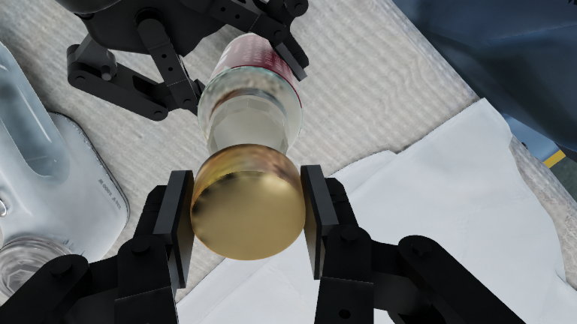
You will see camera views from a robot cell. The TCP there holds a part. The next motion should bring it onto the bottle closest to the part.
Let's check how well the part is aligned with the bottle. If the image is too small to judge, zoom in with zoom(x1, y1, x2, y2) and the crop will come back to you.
zoom(150, 60, 370, 280)
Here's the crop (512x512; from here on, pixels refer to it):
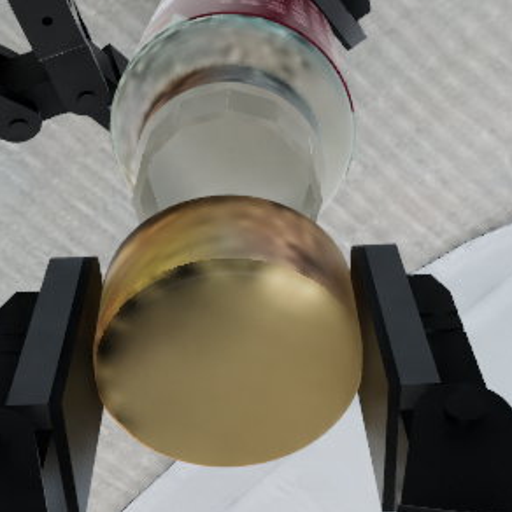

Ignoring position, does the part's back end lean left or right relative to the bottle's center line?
Right

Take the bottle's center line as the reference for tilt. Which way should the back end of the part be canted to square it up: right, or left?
It should be canted left.

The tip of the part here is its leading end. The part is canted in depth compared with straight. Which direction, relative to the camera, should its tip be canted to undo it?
Away from the camera

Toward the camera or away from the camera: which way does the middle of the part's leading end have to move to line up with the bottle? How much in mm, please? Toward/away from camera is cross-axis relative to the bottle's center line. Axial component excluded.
Toward, 7.1 mm

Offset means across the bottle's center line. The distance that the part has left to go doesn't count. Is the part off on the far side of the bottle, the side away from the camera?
Yes

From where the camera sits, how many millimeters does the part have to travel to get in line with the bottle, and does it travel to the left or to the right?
1.4 mm, to the left

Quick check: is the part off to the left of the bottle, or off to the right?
It's off to the right.

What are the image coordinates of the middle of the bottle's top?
[227, 200]

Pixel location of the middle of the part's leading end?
[229, 301]

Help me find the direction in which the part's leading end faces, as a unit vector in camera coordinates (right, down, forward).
[-0.08, -0.53, 0.84]

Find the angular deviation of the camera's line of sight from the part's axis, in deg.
36°

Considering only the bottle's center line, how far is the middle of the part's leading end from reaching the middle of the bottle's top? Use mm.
26.0 mm

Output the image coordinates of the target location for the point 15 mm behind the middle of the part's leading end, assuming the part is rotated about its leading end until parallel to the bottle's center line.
[226, 348]

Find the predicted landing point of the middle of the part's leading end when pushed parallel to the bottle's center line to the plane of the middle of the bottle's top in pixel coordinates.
[232, 235]
